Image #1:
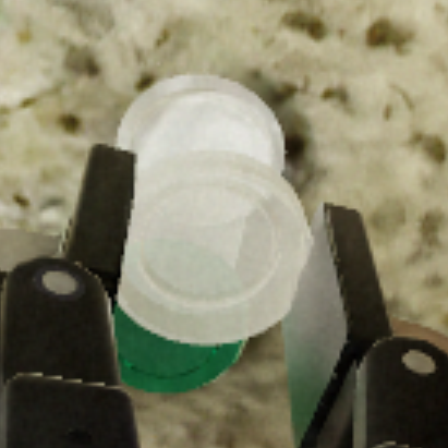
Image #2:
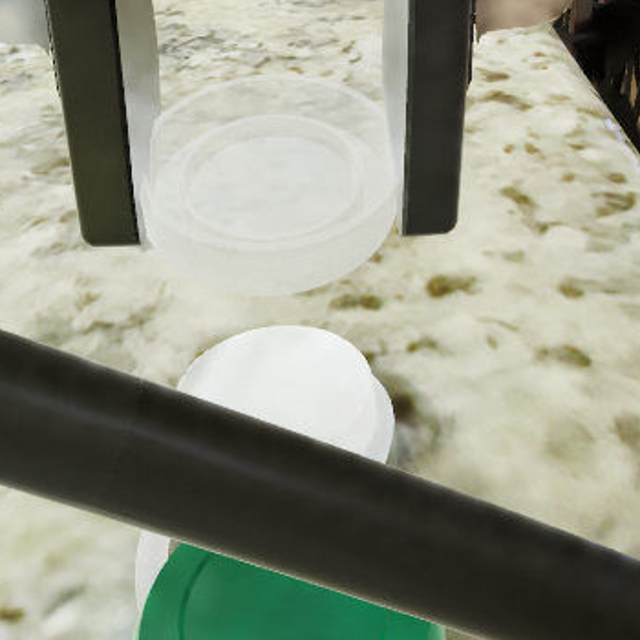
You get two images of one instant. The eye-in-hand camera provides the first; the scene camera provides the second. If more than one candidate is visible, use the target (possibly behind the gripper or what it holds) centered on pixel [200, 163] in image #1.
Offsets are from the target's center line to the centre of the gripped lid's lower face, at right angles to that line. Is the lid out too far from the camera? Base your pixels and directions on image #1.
Yes
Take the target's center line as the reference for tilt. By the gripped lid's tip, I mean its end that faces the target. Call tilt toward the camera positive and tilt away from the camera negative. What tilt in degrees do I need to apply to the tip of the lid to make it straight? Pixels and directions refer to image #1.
-10°
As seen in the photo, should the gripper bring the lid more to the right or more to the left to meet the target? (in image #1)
It should bring it more to the left.
